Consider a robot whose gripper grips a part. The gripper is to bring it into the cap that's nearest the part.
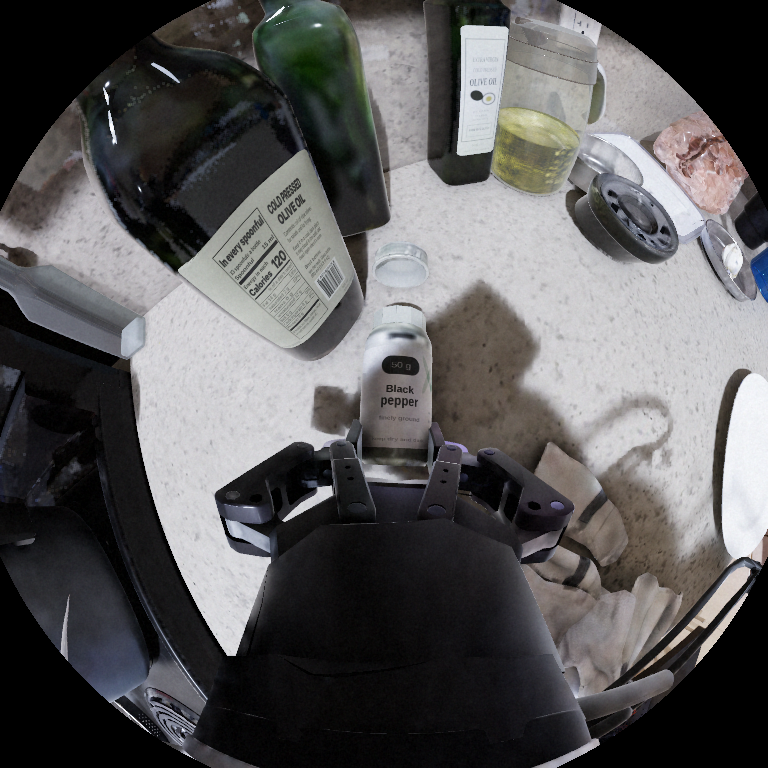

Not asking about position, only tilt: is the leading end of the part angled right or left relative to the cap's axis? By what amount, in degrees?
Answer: 0°

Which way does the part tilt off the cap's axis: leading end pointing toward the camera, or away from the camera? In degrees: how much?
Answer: away, 1°

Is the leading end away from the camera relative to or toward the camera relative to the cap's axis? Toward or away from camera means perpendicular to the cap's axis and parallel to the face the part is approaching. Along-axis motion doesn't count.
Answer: away

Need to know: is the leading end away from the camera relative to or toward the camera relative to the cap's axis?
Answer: away

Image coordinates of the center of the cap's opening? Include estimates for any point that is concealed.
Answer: (400, 272)

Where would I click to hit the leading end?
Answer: (399, 318)

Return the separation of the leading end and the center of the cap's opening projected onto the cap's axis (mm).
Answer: 36.6 mm

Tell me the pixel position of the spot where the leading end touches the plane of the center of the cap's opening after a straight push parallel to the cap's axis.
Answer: (400, 276)

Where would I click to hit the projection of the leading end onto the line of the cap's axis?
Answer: (399, 315)
